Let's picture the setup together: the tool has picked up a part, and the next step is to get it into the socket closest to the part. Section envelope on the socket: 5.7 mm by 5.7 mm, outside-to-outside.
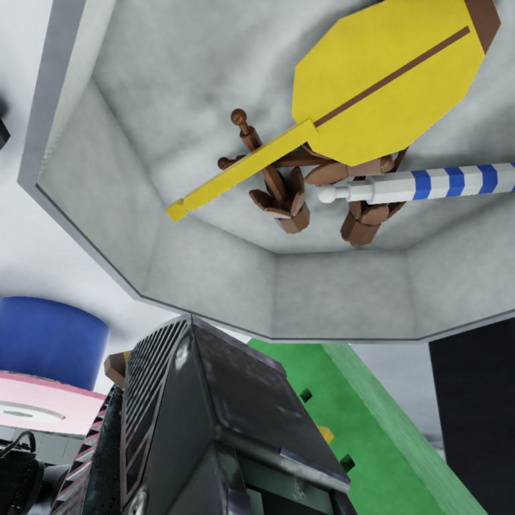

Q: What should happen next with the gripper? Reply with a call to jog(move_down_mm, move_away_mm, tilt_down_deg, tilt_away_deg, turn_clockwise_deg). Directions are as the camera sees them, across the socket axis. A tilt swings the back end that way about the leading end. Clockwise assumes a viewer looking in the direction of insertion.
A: jog(7.8, -1.7, 0, -7, 8)
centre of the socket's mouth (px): [347, 463]
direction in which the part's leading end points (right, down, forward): [0.73, 0.44, 0.52]

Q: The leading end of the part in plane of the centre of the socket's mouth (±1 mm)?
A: no
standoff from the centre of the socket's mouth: 15 mm
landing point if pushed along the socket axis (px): [347, 442]
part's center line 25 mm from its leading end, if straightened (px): [292, 425]
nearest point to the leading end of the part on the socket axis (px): [327, 458]
